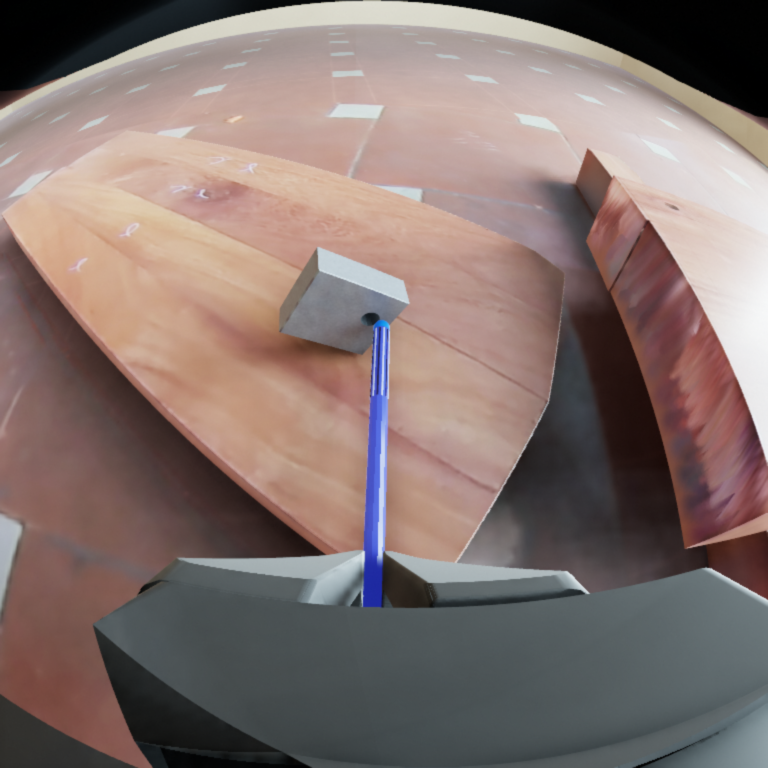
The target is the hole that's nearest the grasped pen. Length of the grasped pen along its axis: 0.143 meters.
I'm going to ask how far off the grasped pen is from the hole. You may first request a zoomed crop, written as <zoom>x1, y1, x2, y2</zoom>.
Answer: <zoom>310, 290, 420, 400</zoom>
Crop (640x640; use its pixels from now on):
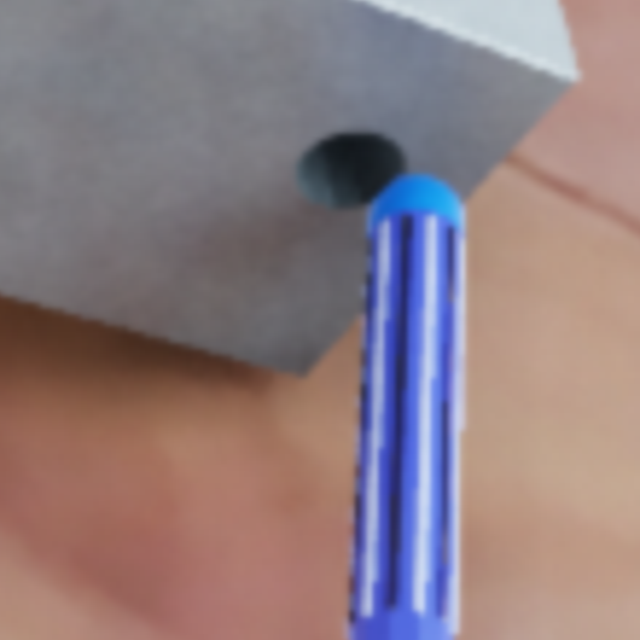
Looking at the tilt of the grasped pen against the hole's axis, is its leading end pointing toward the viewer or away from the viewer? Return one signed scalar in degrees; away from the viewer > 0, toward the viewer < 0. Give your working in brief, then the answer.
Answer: If it were straight, the grasped pen would be seen about 49° from end-on
It's seen about 47° from end-on
Its tail end leans 49 - 47 = 2° toward the viewer, so its leading end points away from the viewer
=> 2
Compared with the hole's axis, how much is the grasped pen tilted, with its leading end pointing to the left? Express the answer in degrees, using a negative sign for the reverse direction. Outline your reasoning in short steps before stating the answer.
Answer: Leading end at (417, 199)
30 mm back along its center line: (404, 545)
If it were straight, that would be at (486, 547)
The difference has a component of 79.2 px to the left
At about 15.7 px/mm, that's 79.2 / 15.7 = 5.0 mm
Its tail end leans asin(5.0 / 30) = 10° that way, so its leading end points to the right
=> -10
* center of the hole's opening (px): (350, 170)
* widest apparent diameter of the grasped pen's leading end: 95 px
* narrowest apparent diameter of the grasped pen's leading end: 64 px
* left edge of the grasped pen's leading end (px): (370, 202)
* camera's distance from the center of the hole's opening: 16.7 cm
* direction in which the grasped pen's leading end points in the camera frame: [0.02, -0.82, 0.57]
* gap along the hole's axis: 3.5 mm
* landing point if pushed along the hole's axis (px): (410, 164)
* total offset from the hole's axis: 4.4 mm
